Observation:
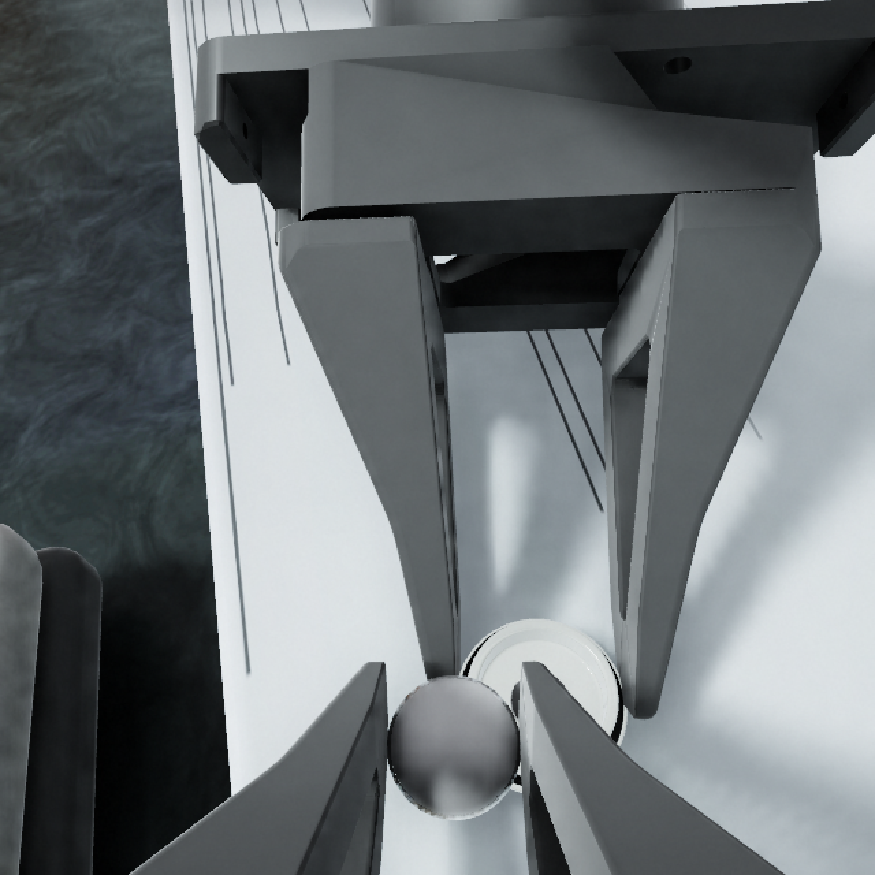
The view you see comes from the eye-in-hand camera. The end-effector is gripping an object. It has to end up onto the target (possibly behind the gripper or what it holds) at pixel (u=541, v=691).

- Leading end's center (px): (453, 746)
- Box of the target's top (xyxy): [466, 618, 619, 773]
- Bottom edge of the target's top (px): (548, 774)
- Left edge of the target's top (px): (465, 693)
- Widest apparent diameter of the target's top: 159 px
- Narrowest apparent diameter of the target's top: 149 px
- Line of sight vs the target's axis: 15°
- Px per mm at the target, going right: 6.0
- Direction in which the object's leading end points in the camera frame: [0.02, 0.46, 0.89]
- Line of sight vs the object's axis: 5°
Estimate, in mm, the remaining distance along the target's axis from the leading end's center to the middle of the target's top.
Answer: Hard to tell from nearly end-on: about 0 to 13 mm. A side view would help.
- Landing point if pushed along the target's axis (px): (456, 755)
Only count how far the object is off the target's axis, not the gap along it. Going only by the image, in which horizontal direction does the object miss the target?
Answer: Leftward
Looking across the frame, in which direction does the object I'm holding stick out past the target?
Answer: To the left.
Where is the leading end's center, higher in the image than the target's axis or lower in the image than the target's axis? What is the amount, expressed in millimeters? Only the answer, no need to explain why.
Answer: Lower, 9.8 mm
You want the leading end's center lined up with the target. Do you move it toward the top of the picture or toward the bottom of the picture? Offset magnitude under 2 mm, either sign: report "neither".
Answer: Up
